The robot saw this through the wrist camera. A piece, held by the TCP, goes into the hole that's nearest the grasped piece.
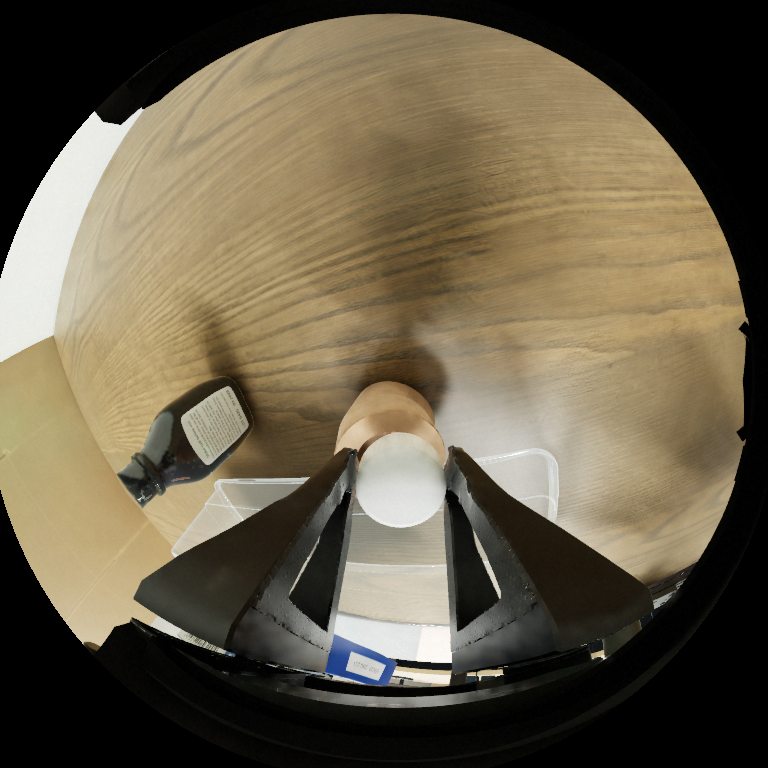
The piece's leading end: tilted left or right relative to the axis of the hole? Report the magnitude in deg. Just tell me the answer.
right, 4°

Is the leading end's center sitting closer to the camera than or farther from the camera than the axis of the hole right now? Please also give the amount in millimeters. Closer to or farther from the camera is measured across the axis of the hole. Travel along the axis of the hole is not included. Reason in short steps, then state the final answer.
Leading end at [400, 468], hole at [390, 463]
Gap along the axis ≈ 15.5 mm
Pushed straight in, it lands at [396, 449]
Its miss has a component of 12.5 px closer to the camera
Scale that way ≈ 1.94 px/mm
Offset = 12.5 / 1.94 = 6.4 mm
Final answer: closer, 6.4 mm

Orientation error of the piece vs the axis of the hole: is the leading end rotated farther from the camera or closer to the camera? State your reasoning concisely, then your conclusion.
If it were straight, the piece would be seen about 33° from end-on
It's seen about 20° from end-on
Its rear end leans 33 - 20 = 13° closer to the camera, so its leading end points farther from the camera
Final answer: farther
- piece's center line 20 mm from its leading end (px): [401, 489]
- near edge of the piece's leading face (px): [393, 432]
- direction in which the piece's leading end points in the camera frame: [0.04, -0.05, 1.00]
